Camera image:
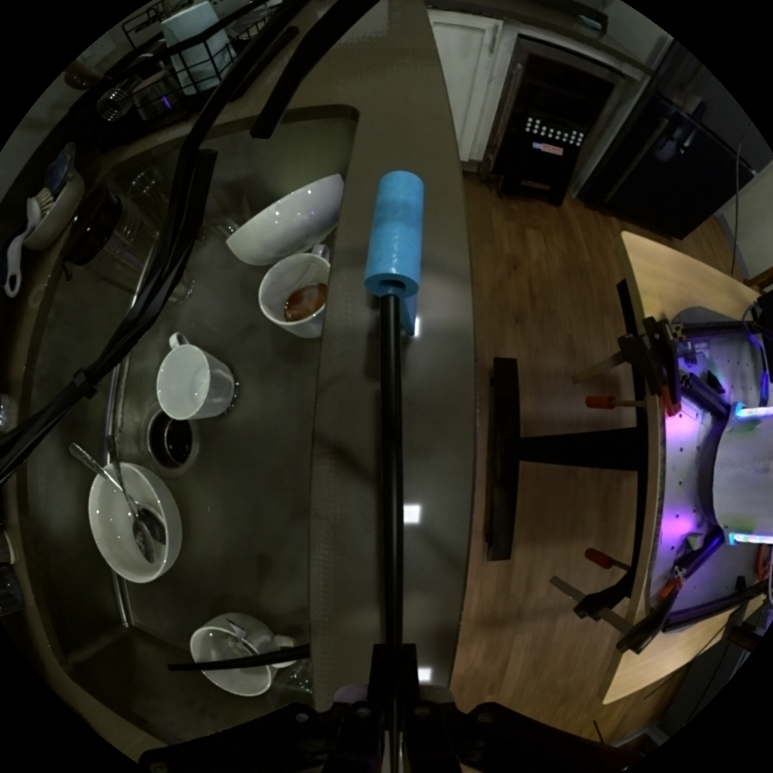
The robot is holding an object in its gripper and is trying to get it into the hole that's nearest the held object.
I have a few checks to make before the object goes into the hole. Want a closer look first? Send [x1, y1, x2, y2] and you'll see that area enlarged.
[340, 260, 480, 400]
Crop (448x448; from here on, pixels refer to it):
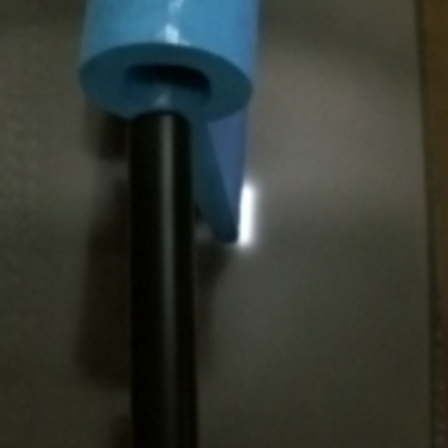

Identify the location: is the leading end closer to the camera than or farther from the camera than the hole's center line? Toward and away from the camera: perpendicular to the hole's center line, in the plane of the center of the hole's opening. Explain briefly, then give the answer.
Leading end at [159, 119], hole at [165, 86]
Gap along the axis ≈ 7.1 mm
Pushed straight in, it lands at [164, 69]
Its miss has a component of 16.8 px closer to the camera
Scale that way ≈ 3.74 px/mm
Offset = 16.8 / 3.74 = 4.5 mm
=> closer

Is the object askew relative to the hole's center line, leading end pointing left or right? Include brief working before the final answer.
Leading end at [159, 119]
30 mm back along its center line: [163, 356]
If it were straight, that would be at [137, 356]
The difference has a component of 26.7 px right
At about 8.79 px/mm, that's 26.7 / 8.79 = 3.0 mm
Its back end leans asin(3.0 / 30) = 6° that way, so its leading end points left
=> left

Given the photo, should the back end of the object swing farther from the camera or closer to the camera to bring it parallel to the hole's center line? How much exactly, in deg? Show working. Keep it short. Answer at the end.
If it were straight, the object would be seen about 63° from end-on
It's seen about 63° from end-on
Its back end leans 63 - 63 = 0°
=> 0 degrees

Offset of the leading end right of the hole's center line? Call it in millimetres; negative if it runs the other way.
-0.3
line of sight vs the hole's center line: 61 degrees
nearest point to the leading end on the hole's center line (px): [160, 135]
